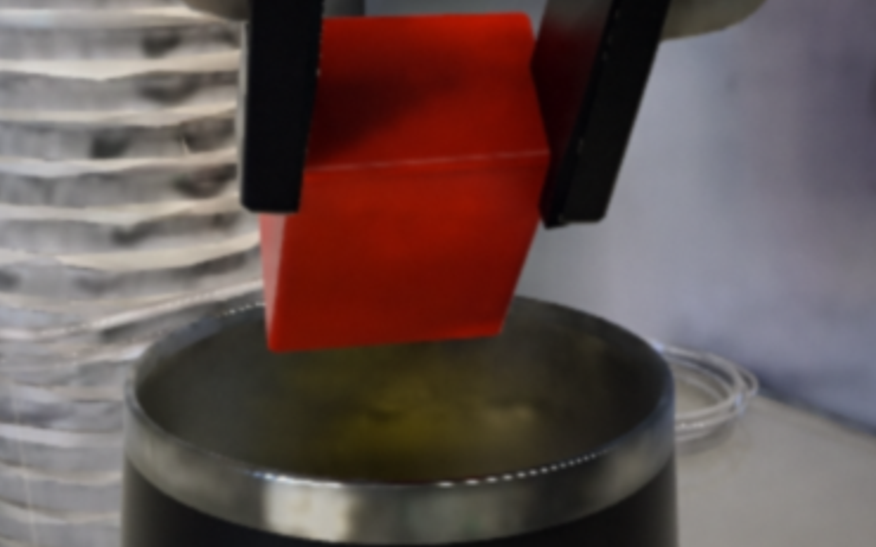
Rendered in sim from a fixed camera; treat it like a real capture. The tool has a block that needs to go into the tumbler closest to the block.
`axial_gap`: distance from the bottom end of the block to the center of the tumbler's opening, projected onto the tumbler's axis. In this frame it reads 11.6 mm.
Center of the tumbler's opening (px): (393, 368)
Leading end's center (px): (374, 275)
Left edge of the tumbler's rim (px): (138, 368)
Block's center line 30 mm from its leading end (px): (406, 118)
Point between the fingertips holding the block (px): (411, 178)
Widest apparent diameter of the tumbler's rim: 527 px
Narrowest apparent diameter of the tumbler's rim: 198 px
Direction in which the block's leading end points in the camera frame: [-0.09, 0.71, 0.70]
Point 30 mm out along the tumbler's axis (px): (393, 168)
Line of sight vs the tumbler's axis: 68 degrees
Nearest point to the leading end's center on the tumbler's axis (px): (393, 293)
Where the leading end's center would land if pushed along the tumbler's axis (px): (375, 348)
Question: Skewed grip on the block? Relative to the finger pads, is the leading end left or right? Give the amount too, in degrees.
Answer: 0 degrees
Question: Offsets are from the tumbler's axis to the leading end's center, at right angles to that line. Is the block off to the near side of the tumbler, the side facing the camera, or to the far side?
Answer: far
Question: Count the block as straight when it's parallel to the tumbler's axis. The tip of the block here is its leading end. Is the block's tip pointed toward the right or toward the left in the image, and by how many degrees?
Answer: Toward the left, 8°
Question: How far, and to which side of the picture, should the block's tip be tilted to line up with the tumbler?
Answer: 8° to the right
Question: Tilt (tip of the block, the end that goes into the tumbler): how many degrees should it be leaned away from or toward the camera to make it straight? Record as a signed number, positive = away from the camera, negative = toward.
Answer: -27°
